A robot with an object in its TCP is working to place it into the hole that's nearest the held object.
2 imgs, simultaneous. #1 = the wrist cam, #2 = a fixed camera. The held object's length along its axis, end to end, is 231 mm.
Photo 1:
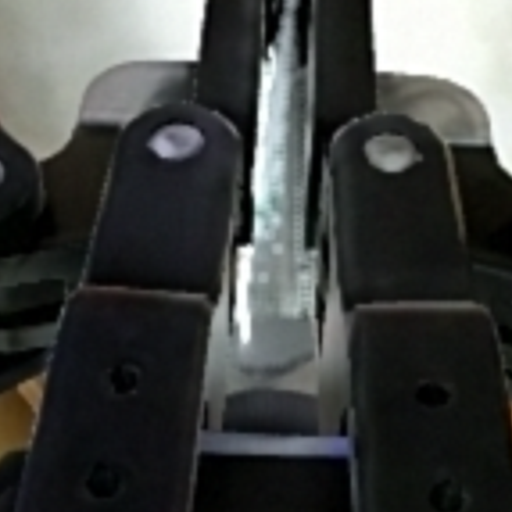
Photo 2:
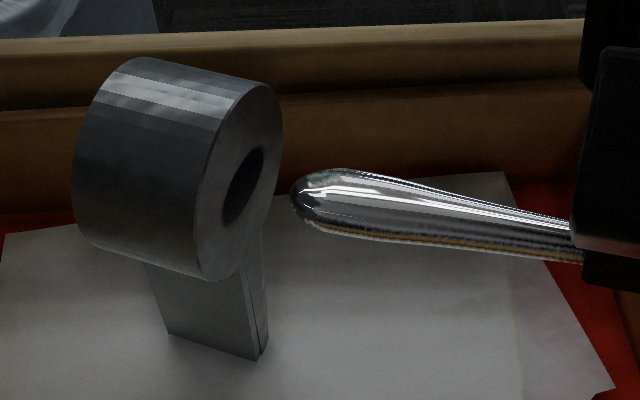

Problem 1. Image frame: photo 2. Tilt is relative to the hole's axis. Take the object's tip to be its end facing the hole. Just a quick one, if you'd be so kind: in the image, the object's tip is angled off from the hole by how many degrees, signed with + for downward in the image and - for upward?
+3°
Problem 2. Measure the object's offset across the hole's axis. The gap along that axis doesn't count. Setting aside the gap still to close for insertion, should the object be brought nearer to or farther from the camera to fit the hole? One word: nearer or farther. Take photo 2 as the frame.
nearer
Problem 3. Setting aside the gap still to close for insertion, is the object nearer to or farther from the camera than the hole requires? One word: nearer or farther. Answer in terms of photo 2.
farther
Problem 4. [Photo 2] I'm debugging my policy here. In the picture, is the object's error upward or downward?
Upward
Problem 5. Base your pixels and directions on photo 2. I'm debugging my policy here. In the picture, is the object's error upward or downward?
Upward
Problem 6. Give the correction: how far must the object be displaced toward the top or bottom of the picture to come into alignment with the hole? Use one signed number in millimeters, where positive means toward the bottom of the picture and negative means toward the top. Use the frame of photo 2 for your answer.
+1.5 mm
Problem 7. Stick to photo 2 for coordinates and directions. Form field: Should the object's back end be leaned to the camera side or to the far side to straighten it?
The back end should be leaned 4° to the far side.
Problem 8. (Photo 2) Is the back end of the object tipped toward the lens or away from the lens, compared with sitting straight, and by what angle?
Toward the lens, 4°
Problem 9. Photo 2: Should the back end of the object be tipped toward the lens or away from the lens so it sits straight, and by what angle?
Away from the lens, 4°
